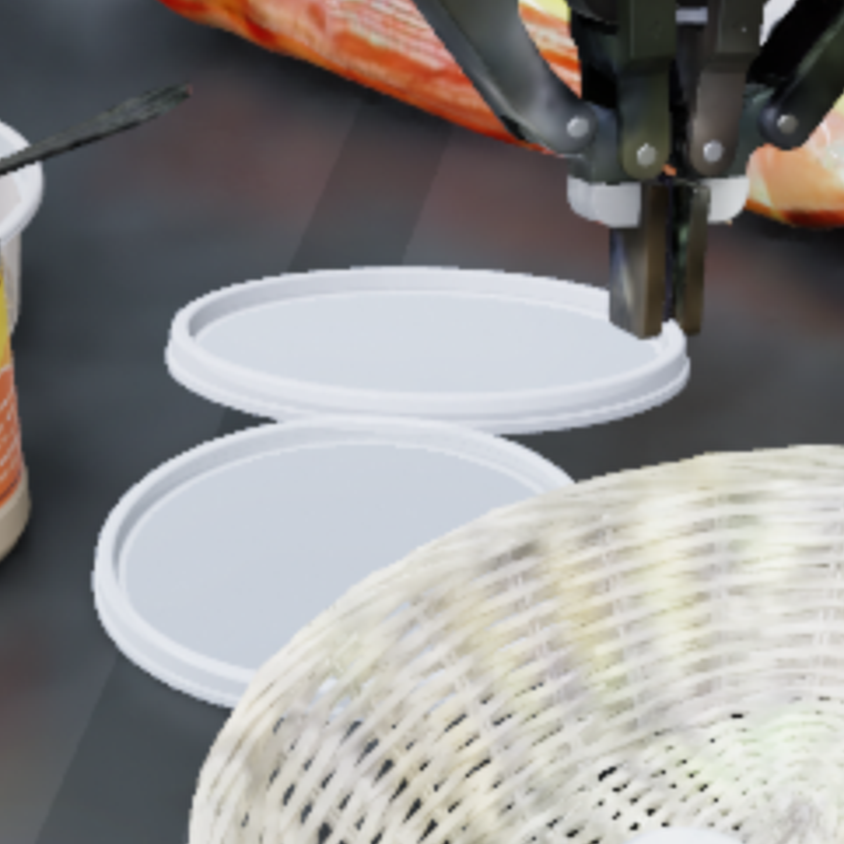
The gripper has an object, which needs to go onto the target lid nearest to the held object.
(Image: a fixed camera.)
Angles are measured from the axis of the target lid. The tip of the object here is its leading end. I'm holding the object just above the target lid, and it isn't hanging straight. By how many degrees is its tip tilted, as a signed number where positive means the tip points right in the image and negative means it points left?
-3°

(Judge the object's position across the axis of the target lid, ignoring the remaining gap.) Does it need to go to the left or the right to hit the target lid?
left

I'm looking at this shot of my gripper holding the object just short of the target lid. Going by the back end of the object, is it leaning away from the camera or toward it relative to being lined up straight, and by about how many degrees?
Away from the camera, 14°

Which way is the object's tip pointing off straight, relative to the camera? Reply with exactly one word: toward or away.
toward

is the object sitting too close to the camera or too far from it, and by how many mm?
too far from the camera, 17.4 mm
